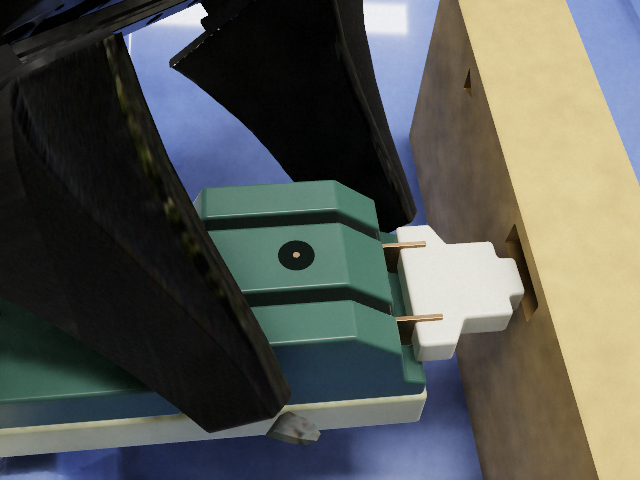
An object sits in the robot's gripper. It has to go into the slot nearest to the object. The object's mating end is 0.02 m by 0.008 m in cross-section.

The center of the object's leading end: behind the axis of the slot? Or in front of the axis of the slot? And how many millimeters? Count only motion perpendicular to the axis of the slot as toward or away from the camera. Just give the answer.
Behind, 2.1 mm
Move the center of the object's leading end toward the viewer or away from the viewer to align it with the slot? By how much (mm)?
Toward, 2.1 mm
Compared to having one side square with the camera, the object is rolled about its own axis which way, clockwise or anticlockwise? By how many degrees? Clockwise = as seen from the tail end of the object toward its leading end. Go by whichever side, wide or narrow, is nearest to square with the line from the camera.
Anticlockwise, 32 degrees
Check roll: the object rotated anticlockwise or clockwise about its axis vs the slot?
Anticlockwise
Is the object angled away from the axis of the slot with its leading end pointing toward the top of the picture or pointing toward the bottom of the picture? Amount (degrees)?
Down, 1 degree
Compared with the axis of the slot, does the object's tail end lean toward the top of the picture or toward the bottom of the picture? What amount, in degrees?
Up, 1 degree
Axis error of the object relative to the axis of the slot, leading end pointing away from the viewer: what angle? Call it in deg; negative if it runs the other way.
0
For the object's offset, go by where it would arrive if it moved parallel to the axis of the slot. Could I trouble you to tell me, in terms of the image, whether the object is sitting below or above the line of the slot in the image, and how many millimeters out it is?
Below, 2.6 mm
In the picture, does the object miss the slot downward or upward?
It misses downward in the picture.
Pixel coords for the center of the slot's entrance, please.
(520, 272)
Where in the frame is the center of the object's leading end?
(516, 283)
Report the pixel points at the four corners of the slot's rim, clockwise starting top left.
(514, 222), (538, 305), (526, 322), (504, 242)
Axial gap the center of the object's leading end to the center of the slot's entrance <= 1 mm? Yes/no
Yes
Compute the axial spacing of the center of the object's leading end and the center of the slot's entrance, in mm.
0.6 mm
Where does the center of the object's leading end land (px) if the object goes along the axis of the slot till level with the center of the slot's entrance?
(518, 283)
